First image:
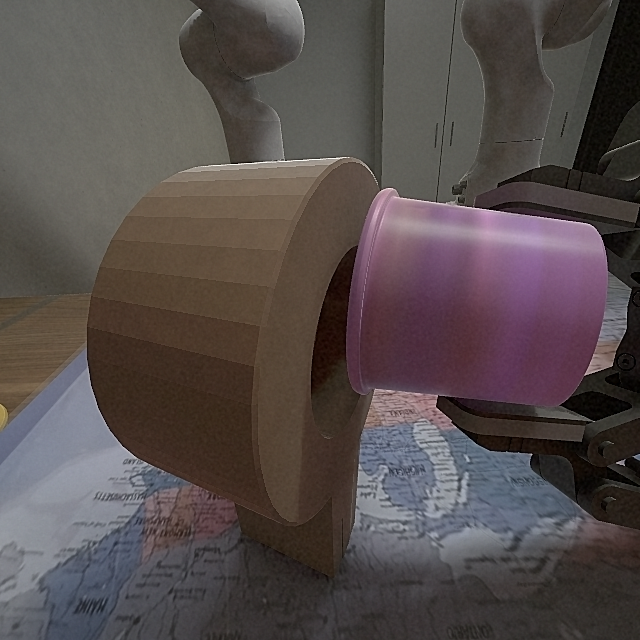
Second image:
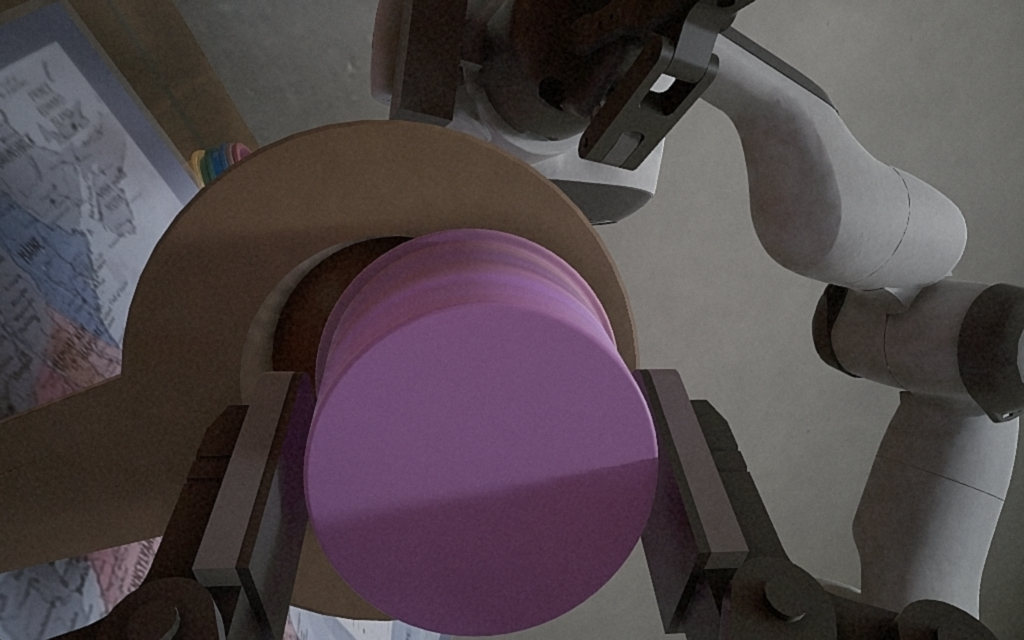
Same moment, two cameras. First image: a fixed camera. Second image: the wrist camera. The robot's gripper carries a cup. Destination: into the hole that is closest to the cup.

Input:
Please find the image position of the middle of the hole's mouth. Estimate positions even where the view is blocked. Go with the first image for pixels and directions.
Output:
(352, 341)

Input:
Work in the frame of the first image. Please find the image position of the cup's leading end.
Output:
(374, 294)

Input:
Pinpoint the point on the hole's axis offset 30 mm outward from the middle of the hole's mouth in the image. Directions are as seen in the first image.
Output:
(438, 357)

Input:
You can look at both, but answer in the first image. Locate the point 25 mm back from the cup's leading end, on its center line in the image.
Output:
(452, 303)

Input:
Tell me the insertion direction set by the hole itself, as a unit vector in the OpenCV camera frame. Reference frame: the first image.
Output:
[-0.91, -0.14, 0.39]

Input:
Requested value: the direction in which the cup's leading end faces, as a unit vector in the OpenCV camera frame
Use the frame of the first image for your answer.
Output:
[-0.93, -0.15, 0.34]

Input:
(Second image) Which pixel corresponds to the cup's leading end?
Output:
(470, 379)

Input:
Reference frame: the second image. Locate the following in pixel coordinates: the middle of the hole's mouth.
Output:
(392, 382)

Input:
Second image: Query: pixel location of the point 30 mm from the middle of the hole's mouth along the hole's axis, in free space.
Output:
(381, 417)

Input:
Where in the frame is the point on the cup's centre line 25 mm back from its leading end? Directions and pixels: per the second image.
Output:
(476, 414)

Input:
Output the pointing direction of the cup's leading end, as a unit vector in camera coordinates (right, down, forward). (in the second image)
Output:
[-0.11, -0.18, 0.98]

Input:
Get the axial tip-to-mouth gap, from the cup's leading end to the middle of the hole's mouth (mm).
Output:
6.7

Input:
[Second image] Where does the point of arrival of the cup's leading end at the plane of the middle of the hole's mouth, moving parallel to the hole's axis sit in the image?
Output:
(469, 373)

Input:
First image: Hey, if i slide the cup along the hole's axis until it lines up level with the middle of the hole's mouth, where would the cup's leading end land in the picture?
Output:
(356, 292)

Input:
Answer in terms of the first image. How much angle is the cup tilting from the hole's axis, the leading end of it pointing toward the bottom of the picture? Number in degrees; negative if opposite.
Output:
0

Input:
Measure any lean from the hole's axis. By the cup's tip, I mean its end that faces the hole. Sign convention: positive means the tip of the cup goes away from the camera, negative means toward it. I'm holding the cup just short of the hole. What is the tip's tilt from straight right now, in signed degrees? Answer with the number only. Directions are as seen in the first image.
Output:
-3

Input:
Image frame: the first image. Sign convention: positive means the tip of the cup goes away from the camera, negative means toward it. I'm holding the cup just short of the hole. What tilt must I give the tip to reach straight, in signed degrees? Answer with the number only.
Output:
3

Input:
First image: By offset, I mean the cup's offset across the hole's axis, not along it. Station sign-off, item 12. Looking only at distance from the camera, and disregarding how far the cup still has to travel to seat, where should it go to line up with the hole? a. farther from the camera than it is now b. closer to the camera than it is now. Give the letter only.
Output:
a

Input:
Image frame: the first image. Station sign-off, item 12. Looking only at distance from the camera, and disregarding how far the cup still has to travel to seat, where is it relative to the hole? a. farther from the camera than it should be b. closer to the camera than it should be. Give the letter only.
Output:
b

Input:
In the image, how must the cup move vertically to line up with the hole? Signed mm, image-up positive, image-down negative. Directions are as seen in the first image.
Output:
-17.7 mm

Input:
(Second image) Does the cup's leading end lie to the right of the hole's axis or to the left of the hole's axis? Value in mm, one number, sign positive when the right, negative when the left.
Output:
18.0
